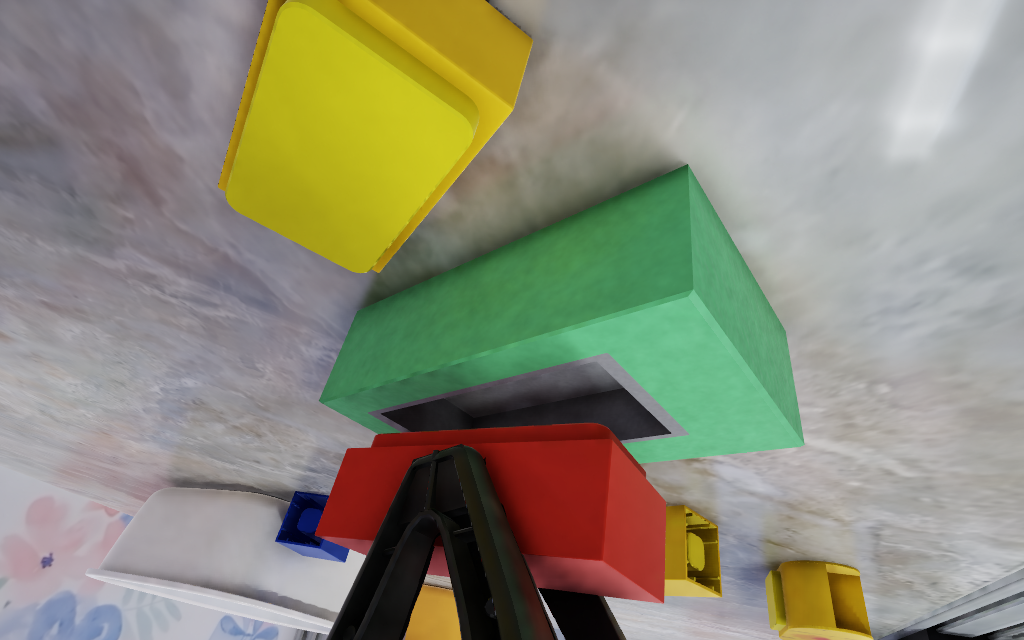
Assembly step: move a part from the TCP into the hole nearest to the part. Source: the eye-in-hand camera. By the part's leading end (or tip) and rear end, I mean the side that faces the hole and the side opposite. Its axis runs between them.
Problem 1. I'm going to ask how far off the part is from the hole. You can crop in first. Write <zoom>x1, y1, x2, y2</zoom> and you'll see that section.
<zoom>360, 140, 860, 640</zoom>
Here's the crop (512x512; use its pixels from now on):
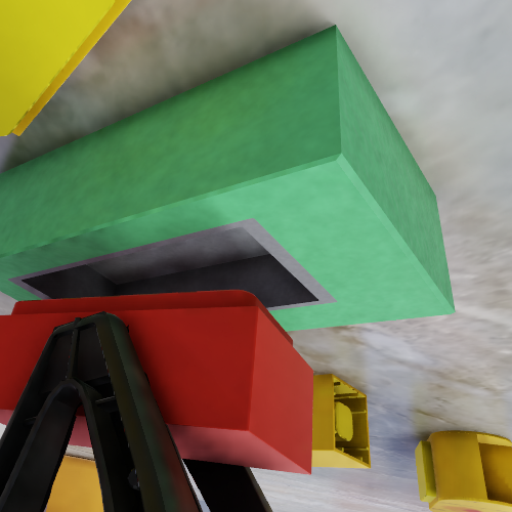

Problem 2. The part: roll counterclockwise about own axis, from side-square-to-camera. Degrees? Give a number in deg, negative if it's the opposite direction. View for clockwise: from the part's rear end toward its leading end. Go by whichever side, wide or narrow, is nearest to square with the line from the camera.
+34

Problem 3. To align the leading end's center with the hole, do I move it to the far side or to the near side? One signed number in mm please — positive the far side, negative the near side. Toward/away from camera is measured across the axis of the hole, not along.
+4.2

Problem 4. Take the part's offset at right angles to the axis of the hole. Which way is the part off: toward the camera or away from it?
Toward the camera, 4.2 mm.

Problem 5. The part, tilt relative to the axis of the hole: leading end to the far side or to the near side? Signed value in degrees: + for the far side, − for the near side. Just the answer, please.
-1

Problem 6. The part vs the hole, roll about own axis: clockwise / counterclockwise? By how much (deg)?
9 deg clockwise

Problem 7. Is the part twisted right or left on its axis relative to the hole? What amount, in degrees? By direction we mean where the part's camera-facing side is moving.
9 deg right

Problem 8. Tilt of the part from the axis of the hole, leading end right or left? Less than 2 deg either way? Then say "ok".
ok

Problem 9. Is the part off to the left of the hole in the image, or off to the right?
It's off to the left.

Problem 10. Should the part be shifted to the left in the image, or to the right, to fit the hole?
It should be shifted to the right.

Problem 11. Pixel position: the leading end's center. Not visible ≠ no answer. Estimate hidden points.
(146, 320)

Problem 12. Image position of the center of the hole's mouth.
(158, 289)

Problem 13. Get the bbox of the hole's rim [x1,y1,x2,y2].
[20, 226, 319, 329]

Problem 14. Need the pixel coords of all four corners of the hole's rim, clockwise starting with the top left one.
(20, 280), (242, 226), (319, 300), (106, 329)

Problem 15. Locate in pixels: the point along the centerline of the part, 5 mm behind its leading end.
(141, 343)

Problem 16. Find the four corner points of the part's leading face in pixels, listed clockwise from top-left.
(9, 300), (250, 287), (297, 343), (77, 343)

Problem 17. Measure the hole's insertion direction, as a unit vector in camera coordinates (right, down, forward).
[0.17, -0.80, 0.57]

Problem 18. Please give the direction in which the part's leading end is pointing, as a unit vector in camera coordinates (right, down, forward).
[0.18, -0.81, 0.56]

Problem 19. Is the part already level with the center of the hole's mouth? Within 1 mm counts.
no

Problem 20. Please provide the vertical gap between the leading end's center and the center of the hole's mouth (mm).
9.7

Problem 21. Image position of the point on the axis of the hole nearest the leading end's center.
(151, 328)

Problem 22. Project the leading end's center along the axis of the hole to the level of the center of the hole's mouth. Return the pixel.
(153, 281)

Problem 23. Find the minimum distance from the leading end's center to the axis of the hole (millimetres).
4.5
